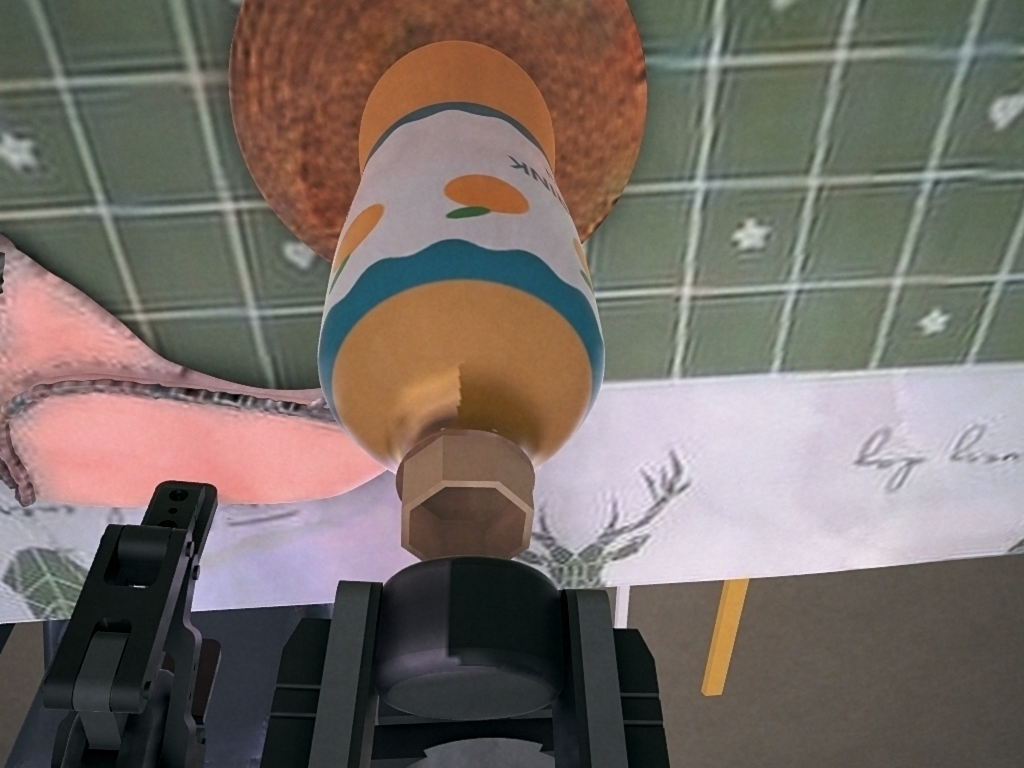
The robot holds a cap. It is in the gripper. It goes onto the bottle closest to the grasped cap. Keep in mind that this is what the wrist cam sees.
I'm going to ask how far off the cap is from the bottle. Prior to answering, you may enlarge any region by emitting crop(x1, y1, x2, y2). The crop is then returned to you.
crop(330, 438, 660, 768)
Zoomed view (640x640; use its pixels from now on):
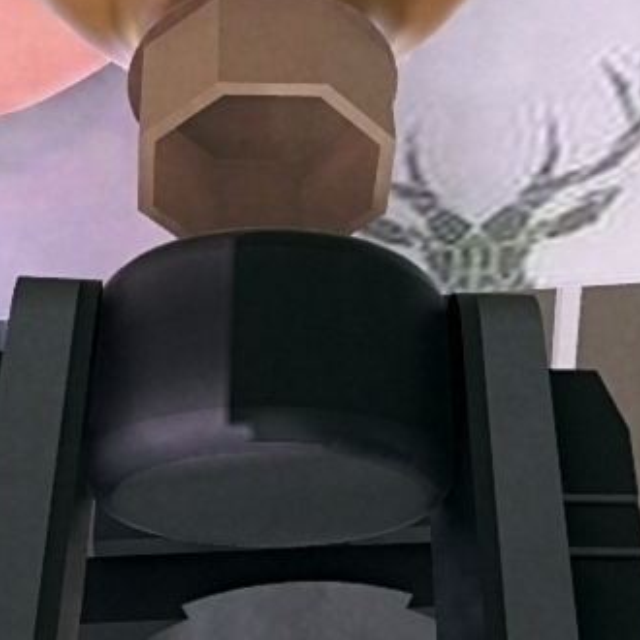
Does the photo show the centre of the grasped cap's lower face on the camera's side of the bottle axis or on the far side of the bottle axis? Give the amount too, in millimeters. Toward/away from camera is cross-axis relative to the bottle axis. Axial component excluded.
far side, 2.8 mm
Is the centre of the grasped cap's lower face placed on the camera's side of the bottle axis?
no
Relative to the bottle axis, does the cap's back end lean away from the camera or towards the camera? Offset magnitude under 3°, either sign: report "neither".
away
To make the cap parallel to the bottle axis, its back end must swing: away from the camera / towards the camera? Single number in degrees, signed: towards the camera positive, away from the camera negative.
15.4
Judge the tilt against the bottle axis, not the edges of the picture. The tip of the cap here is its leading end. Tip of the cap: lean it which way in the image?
Left
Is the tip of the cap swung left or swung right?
It's swung right.
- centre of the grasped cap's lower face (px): (272, 293)
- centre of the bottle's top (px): (264, 176)
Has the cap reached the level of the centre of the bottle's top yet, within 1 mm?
no
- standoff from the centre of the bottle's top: 11.0 mm
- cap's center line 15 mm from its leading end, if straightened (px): (276, 445)
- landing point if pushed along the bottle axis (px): (270, 197)
